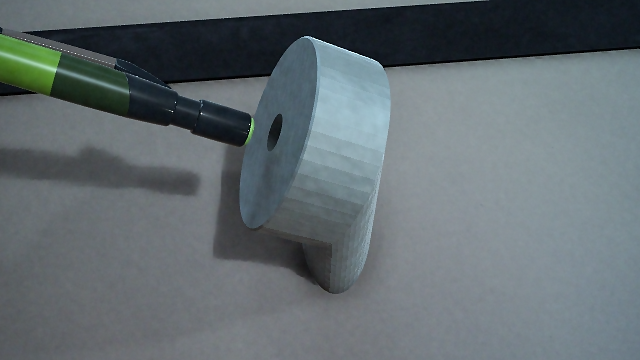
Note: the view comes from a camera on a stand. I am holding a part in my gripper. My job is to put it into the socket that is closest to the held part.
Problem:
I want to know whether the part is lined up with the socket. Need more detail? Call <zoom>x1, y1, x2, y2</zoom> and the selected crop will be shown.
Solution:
<zoom>100, 30, 310, 240</zoom>
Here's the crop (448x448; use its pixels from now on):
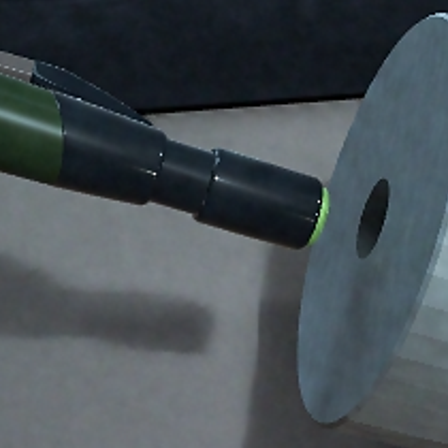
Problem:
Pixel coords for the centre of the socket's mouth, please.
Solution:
(372, 218)
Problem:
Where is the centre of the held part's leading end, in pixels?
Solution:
(322, 218)
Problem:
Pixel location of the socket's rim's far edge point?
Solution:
(361, 215)
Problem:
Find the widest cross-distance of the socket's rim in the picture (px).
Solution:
85 px
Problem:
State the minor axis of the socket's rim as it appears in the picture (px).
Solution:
24 px
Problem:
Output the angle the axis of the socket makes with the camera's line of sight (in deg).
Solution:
74 deg
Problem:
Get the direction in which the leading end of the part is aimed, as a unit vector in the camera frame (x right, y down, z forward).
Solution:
[0.90, 0.25, 0.36]
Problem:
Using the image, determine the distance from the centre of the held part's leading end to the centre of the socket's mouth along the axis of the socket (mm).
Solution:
6.9 mm
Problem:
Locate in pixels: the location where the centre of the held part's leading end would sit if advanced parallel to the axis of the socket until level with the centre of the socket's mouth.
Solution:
(371, 233)
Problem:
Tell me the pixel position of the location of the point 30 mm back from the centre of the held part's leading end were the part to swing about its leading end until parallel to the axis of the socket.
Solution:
(92, 150)
